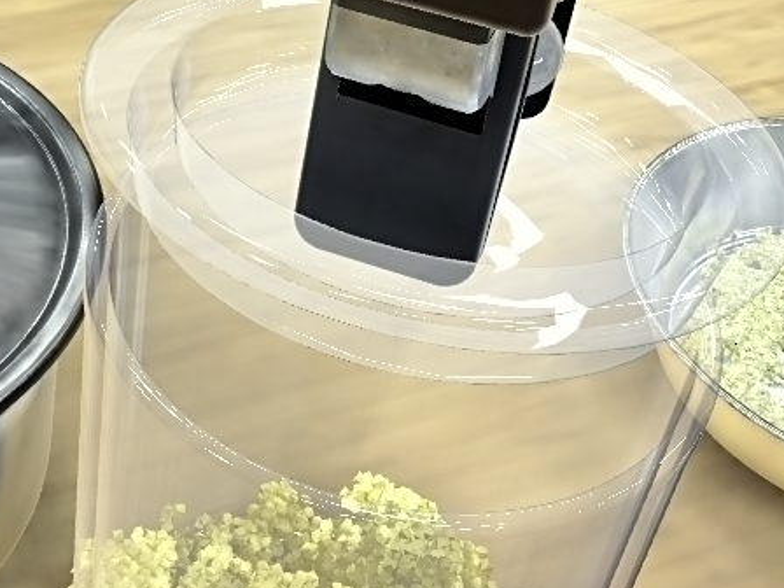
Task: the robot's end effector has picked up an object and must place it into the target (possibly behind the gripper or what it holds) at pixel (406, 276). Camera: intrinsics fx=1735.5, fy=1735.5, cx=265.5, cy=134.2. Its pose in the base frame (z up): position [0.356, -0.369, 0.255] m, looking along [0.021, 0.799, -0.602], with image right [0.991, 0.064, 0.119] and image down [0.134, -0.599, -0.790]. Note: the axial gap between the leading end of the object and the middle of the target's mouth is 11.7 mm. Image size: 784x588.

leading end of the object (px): [418, 210]
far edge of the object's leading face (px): [446, 84]
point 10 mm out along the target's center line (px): [419, 220]
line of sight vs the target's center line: 49.3°
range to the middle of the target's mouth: 23.6 cm
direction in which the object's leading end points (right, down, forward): [-0.15, 0.86, 0.49]
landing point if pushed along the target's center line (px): [403, 276]
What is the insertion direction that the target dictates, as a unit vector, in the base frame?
[0.00, 0.00, -1.00]
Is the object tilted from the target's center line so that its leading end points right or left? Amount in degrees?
0.0°
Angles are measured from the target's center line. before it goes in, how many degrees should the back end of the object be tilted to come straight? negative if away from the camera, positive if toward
+7.4°
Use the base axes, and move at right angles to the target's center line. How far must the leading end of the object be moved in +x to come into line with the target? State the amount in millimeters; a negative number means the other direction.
+0.4
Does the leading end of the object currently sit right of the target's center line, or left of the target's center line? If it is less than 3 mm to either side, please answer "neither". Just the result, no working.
neither
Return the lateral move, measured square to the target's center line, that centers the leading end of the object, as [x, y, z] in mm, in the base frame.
[0.4, -0.1, 0.0]
